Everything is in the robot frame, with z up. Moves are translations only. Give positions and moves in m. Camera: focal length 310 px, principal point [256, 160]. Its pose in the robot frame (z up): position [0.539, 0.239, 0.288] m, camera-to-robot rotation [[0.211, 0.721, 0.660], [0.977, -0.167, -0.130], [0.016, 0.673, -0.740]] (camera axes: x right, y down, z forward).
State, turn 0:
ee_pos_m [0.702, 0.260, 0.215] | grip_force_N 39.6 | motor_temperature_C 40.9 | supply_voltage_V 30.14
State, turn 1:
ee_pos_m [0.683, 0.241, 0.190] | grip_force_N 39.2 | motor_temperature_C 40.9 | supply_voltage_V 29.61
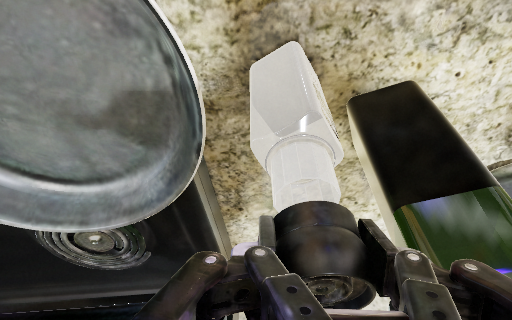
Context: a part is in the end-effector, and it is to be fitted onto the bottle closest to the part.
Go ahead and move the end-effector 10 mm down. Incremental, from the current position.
[0.000, 0.000, -0.010]
